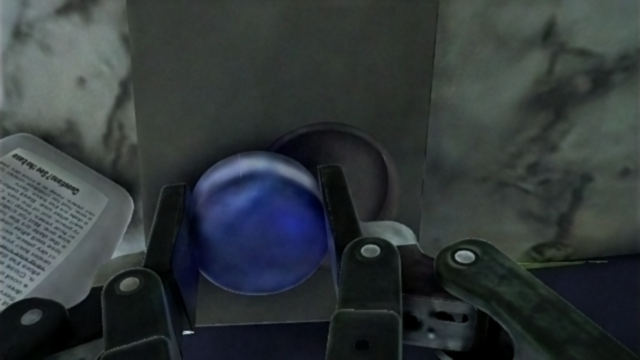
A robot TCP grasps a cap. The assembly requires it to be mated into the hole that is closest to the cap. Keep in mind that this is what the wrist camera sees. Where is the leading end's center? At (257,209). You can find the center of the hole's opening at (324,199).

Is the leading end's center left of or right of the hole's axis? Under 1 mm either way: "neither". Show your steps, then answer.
Leading end at (257,209), hole at (324,199)
Gap along the axis ≈ 6.7 mm
Pushed straight in, it lands at (256,201)
Its miss has a component of 66.7 px left
Scale that way ≈ 3.33 px/mm
Offset = 66.7 / 3.33 = 20.0 mm
Answer: Left

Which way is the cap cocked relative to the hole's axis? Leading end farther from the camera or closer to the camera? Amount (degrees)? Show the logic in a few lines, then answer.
Leading end at (257,209)
10 mm back along its center line: (257,230)
If it were straight, that would be at (257,223)
The difference has a component of 7.1 px farther from the camera
At about 3.36 px/mm, that's 7.1 / 3.36 = 2.1 mm
Its back end leans asin(2.1 / 10) = 12° that way, so its leading end points closer to the camera
Answer: Closer, 12 deg

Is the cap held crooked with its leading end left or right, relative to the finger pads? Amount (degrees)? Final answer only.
0 deg

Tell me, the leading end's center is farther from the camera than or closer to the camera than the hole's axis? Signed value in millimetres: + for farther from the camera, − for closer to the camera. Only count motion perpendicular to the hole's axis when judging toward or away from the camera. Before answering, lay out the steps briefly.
Leading end at (257,209), hole at (324,199)
Gap along the axis ≈ 6.7 mm
Pushed straight in, it lands at (256,201)
Its miss has a component of 11.0 px closer to the camera
Scale that way ≈ 3.09 px/mm
Offset = 11.0 / 3.09 = 3.6 mm
Answer: -3.6

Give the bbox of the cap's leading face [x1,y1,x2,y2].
[189, 150, 322, 261]

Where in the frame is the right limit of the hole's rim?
(396,185)

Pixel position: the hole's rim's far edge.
(335,263)

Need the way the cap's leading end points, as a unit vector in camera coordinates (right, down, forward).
[-0.10, -0.53, 0.84]
